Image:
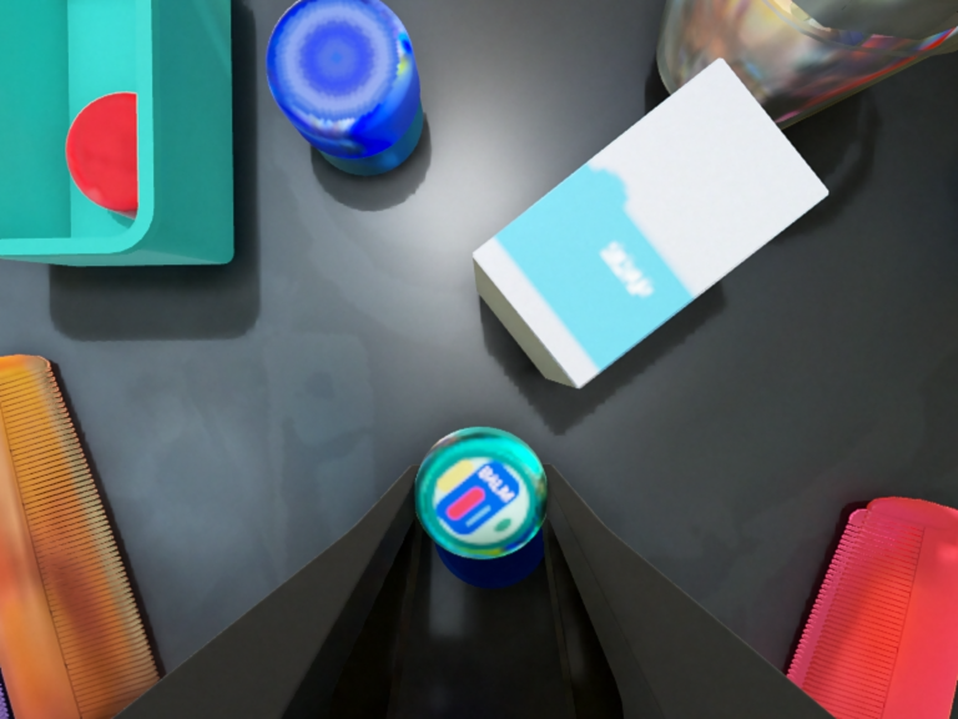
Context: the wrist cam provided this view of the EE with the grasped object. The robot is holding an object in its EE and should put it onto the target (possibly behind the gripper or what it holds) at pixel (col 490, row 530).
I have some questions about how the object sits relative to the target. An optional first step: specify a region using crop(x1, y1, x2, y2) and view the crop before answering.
crop(330, 310, 700, 680)
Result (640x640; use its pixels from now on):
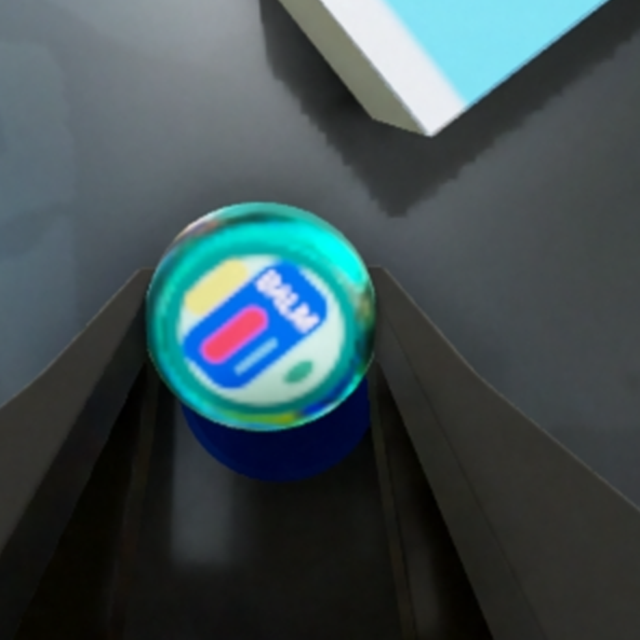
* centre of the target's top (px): (277, 381)
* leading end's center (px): (261, 308)
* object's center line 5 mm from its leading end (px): (260, 326)
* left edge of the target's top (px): (176, 382)
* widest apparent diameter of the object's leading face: 225 px
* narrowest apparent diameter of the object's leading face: 204 px
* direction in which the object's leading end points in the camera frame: [0.02, -0.19, 0.98]
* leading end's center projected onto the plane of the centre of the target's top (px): (261, 294)

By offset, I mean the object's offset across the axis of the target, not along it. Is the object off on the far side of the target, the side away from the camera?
No

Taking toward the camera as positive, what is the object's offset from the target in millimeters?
15.2 mm

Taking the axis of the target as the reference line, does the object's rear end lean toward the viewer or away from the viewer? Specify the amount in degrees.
11 degrees away
